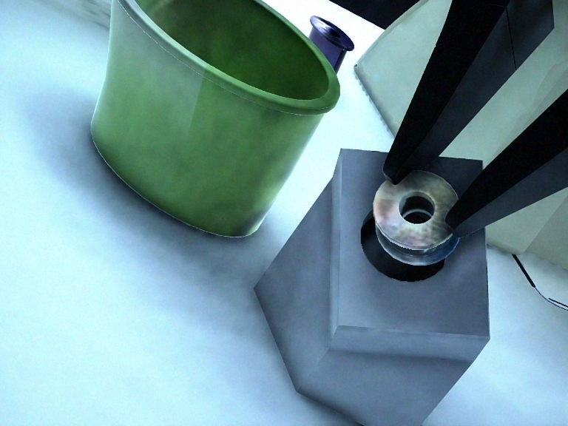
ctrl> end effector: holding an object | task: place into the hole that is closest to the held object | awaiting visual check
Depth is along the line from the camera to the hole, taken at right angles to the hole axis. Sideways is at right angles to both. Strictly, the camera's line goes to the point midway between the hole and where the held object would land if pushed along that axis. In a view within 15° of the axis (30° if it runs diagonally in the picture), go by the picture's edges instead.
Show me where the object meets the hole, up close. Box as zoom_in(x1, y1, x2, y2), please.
zoom_in(300, 150, 520, 370)
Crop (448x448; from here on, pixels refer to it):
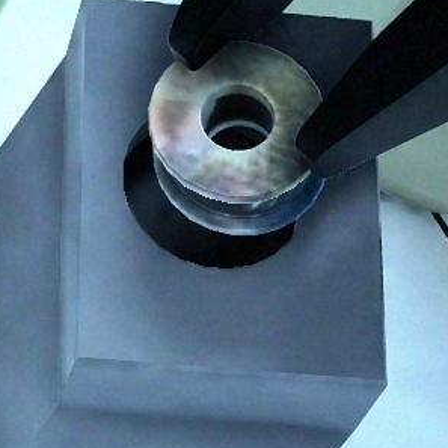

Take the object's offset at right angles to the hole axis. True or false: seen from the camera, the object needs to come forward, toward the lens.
True

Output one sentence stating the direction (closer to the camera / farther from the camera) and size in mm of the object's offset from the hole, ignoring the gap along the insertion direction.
The object is 2.4 mm farther from the camera.

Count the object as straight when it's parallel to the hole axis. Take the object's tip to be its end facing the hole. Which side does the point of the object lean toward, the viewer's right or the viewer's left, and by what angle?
The viewer's right, 8°
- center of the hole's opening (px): [214, 182]
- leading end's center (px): [239, 157]
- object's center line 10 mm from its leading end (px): [244, 122]
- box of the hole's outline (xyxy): [123, 99, 306, 268]
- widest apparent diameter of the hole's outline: 189 px
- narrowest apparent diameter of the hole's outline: 164 px
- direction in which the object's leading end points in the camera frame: [0.04, 0.45, 0.89]
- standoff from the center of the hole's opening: 4.8 mm
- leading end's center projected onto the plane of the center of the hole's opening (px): [232, 173]
